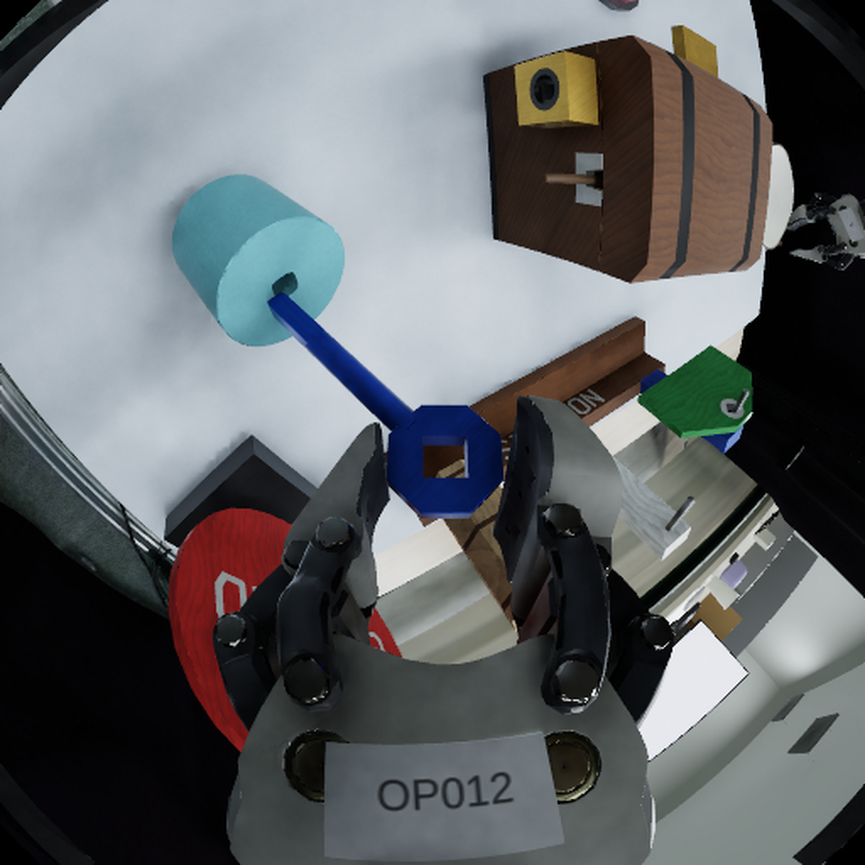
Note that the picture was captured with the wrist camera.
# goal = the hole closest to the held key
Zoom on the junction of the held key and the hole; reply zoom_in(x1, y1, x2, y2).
zoom_in(200, 220, 370, 390)
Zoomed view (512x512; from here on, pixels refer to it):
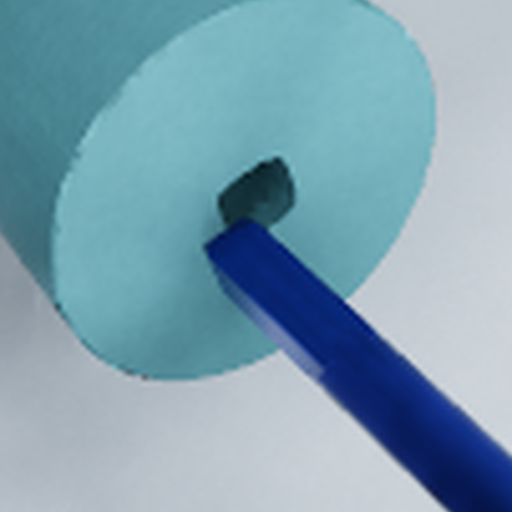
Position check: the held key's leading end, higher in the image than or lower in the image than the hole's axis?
lower
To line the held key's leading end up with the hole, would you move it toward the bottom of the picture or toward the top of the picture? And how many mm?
up, 7.1 mm
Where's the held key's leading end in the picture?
(227, 245)
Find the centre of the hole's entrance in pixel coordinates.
(258, 200)
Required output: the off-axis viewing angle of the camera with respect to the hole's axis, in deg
45°
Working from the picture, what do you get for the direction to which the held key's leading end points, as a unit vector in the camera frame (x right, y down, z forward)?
[-0.71, -0.65, 0.26]
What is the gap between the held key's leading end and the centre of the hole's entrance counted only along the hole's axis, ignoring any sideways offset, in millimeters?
2.5 mm
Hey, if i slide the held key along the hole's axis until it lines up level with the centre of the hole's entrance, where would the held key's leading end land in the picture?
(219, 236)
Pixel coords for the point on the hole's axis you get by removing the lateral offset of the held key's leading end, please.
(267, 209)
